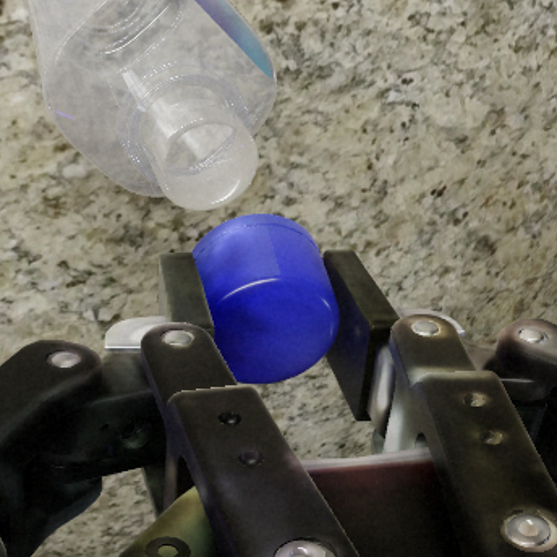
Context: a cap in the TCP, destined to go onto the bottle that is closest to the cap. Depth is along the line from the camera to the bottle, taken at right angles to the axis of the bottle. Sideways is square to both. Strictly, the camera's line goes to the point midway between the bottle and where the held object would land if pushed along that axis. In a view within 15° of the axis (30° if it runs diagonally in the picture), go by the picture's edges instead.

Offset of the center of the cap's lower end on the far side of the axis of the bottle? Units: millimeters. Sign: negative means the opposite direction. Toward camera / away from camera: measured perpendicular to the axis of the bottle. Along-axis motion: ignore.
15.5

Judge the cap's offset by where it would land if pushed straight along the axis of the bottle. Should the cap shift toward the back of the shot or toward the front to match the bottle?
Toward the front

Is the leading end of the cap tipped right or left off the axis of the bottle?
right

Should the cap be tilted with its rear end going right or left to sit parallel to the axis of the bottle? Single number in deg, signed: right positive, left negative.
8
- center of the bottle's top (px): (208, 165)
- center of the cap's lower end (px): (253, 270)
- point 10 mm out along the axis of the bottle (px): (219, 184)
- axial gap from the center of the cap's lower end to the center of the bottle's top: 24.2 mm
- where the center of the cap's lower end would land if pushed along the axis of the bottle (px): (224, 217)
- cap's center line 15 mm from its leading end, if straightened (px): (274, 310)
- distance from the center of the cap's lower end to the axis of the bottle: 15.7 mm
